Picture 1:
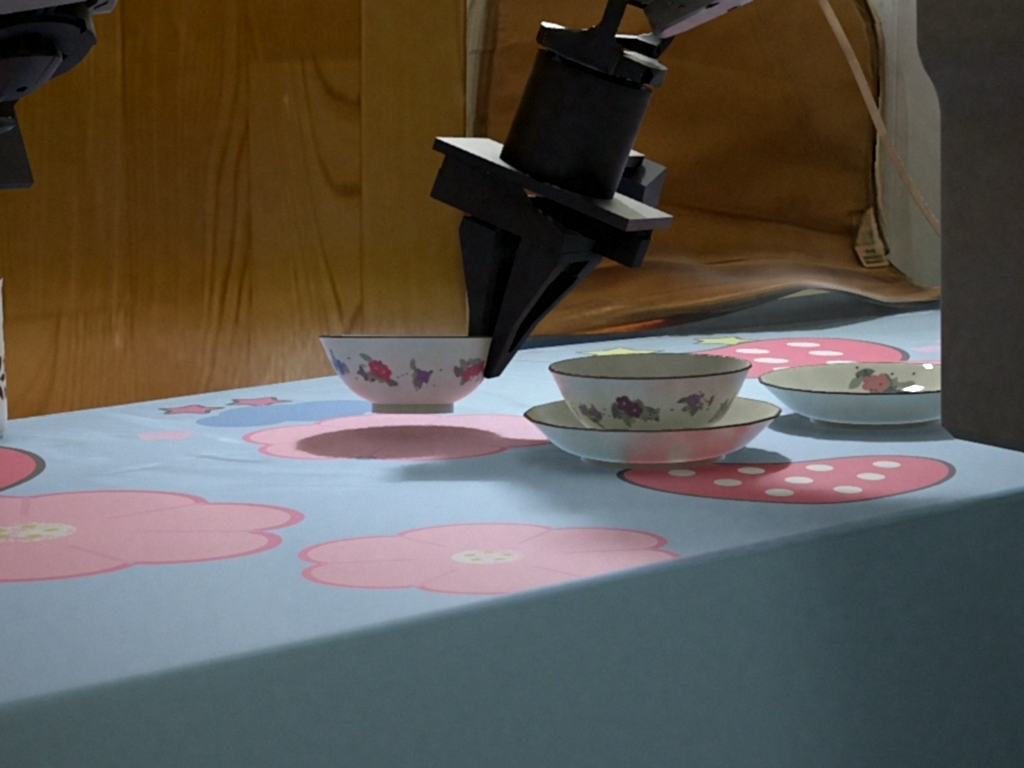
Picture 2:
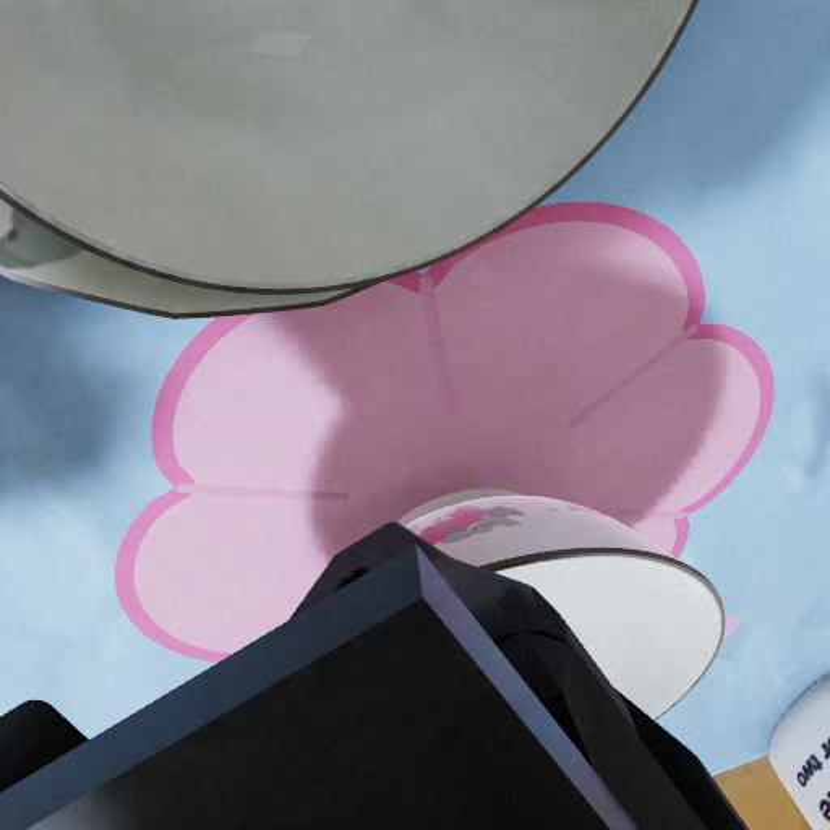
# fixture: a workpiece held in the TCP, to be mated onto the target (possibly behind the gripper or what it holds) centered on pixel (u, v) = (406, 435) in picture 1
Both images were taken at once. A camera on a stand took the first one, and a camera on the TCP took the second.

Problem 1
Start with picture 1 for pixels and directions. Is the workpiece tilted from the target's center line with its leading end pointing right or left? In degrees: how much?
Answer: left, 2 degrees

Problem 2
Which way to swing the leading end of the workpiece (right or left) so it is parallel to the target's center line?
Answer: right

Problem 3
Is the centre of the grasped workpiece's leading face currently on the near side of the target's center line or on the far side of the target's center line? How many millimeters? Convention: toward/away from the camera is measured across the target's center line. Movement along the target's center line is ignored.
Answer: far side, 5.2 mm

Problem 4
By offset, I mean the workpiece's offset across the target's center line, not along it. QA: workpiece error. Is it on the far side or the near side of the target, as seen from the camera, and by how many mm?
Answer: Far side, 5.2 mm

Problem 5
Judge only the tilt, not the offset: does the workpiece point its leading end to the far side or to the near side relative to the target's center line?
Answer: near side

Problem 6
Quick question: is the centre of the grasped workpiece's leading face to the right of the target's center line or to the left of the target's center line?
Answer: right
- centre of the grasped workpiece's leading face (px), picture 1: (412, 412)
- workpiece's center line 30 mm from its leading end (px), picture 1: (412, 350)
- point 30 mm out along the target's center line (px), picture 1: (405, 373)
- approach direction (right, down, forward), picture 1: [0.02, 0.99, 0.13]
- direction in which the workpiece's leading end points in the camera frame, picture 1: [0.00, 1.00, 0.03]
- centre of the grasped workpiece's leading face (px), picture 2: (460, 548)
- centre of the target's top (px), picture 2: (468, 503)
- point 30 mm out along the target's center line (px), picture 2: (517, 602)
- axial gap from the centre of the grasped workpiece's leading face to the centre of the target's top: 10.3 mm
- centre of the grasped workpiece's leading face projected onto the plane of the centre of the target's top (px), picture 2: (445, 516)
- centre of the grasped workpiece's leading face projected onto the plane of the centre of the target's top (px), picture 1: (413, 433)
